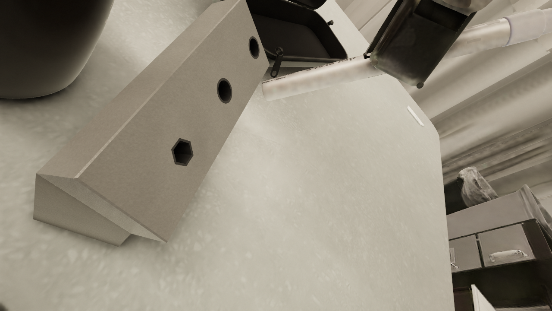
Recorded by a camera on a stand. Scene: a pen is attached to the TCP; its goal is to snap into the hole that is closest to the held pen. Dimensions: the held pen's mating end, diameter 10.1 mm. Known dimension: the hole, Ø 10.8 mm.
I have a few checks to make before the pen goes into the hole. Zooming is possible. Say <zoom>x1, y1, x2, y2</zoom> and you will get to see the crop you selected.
<zoom>170, 20, 350, 200</zoom>
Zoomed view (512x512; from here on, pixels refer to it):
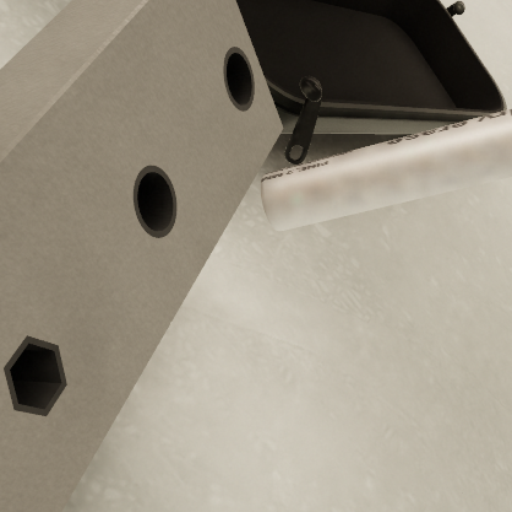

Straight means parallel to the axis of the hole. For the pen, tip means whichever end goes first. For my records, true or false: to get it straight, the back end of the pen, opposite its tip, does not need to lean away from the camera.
True

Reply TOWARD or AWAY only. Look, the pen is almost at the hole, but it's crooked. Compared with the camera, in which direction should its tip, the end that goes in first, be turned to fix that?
AWAY

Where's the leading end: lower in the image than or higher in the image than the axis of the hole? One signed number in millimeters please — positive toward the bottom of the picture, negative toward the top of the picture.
1.8

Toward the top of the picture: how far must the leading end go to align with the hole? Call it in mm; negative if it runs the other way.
1.8

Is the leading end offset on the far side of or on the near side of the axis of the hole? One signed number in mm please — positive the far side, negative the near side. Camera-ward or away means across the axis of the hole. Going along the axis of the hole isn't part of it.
0.2
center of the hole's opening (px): [156, 201]
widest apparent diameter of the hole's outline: 60 px
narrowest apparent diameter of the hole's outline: 35 px
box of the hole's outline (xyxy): [137, 172, 173, 231]
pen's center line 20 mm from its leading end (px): [381, 175]
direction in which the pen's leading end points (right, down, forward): [-0.94, 0.16, 0.29]
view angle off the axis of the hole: 53.3 deg
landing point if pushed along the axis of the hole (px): [157, 212]
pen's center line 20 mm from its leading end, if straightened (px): [377, 195]
